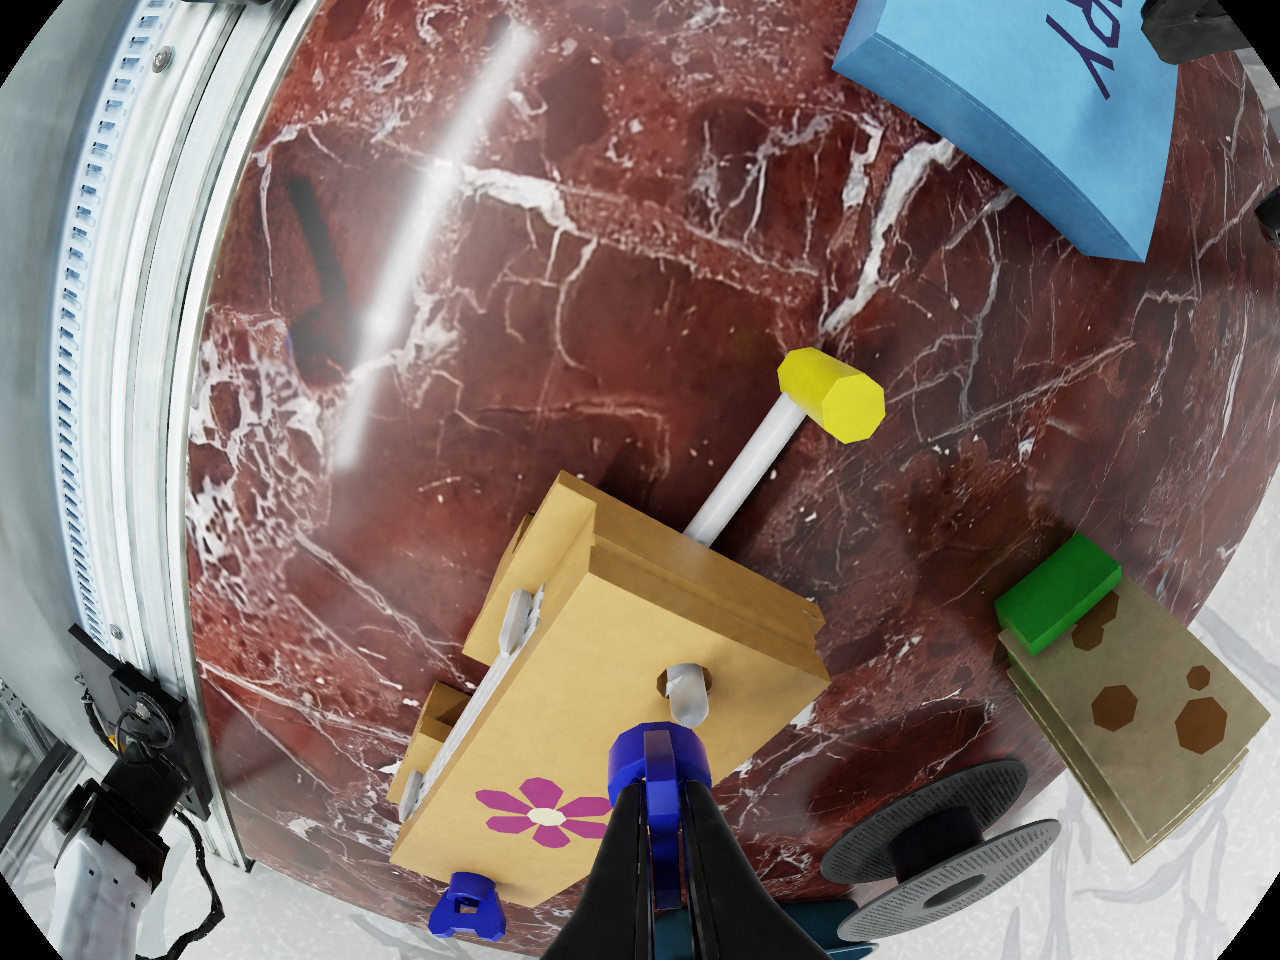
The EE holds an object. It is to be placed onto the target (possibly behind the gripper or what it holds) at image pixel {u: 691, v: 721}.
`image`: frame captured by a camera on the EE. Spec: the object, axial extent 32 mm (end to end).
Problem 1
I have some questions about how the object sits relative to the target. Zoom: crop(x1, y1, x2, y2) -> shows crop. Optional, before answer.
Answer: crop(540, 700, 740, 900)
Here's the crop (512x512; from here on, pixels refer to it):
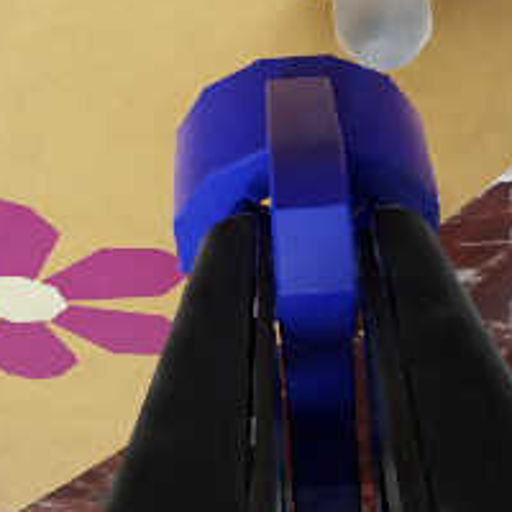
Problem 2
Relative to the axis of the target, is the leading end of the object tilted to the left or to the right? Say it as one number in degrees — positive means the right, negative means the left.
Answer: -1
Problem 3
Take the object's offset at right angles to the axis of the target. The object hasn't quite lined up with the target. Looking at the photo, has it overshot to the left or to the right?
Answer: It has overshot to the left.
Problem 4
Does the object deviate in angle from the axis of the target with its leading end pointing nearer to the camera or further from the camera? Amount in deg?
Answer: 13° further
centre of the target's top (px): (387, 54)
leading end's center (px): (299, 144)
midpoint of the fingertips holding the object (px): (310, 266)
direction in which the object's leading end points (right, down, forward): [-0.02, -0.18, 0.98]
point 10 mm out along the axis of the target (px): (398, 138)
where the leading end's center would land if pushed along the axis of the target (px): (294, 59)
